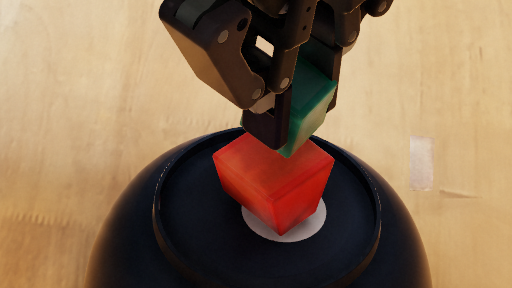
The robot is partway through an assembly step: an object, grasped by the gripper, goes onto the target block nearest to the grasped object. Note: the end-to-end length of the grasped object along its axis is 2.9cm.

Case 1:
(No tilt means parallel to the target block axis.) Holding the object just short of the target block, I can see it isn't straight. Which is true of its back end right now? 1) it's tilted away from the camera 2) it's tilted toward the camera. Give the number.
2
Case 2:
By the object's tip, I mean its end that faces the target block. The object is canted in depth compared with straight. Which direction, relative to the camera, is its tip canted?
Away from the camera
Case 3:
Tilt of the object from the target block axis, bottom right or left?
left
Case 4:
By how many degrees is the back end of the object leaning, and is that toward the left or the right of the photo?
7°, toward the right.
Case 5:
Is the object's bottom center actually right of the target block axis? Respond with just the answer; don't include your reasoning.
yes
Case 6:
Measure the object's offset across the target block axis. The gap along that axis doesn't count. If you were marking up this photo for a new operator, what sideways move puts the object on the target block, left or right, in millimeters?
Left, 1.8 mm
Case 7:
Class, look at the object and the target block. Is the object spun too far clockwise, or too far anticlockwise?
anticlockwise
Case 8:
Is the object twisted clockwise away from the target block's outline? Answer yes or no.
No
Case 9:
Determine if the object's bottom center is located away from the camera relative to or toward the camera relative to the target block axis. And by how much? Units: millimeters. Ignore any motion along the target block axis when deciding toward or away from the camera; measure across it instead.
away, 5.9 mm
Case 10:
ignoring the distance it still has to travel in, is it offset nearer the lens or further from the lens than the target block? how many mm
further from the lens, 5.9 mm
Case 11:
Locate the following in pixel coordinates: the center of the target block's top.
(273, 155)
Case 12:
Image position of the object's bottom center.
(281, 123)
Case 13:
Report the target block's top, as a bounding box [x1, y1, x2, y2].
[211, 112, 336, 202]
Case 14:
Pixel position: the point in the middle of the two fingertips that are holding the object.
(287, 118)
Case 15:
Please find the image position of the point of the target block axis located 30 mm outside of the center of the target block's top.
(278, 107)
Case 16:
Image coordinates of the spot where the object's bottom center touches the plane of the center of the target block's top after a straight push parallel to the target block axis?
(279, 146)
